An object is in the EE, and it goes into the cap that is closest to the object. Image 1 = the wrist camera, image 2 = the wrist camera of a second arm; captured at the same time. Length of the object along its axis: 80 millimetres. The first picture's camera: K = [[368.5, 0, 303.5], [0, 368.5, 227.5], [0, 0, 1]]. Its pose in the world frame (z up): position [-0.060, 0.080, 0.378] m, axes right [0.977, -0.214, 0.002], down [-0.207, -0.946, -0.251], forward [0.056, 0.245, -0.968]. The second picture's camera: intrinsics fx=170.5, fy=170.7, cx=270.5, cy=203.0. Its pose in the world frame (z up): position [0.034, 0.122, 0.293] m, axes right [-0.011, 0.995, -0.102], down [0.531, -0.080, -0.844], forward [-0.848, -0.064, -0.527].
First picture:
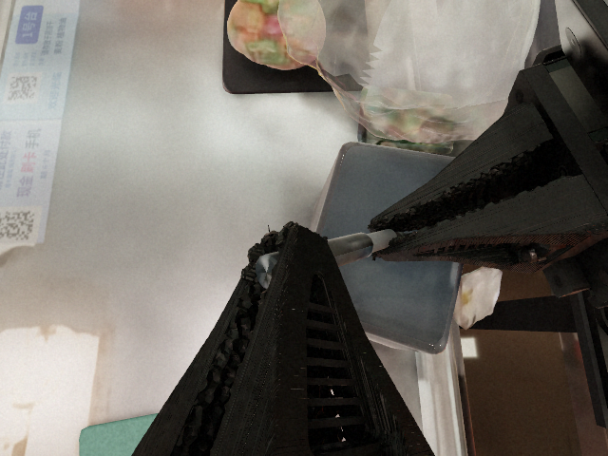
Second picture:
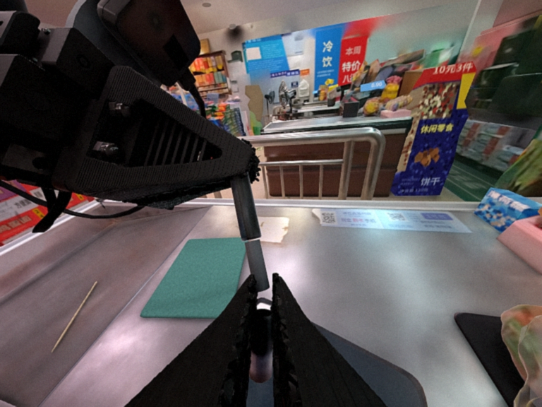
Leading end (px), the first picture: [389, 237]
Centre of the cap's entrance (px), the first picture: [395, 241]
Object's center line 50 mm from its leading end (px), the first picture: [326, 255]
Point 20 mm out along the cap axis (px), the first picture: [372, 236]
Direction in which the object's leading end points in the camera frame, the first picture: [0.62, -0.11, 0.78]
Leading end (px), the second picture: [261, 289]
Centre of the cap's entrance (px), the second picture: [262, 312]
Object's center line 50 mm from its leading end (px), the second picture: [242, 191]
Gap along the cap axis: 11.8 mm
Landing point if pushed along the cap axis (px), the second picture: [260, 315]
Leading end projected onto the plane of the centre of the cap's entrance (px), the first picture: [401, 240]
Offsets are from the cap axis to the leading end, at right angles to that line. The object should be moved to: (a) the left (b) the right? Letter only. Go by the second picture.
b
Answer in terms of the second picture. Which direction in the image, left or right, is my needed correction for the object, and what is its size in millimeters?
Right, 0.9 mm
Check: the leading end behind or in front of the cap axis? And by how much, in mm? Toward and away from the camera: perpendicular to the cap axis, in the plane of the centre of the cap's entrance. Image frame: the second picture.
In front, 3.5 mm
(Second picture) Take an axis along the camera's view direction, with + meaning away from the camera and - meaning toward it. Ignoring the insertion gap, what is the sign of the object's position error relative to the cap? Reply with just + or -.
-
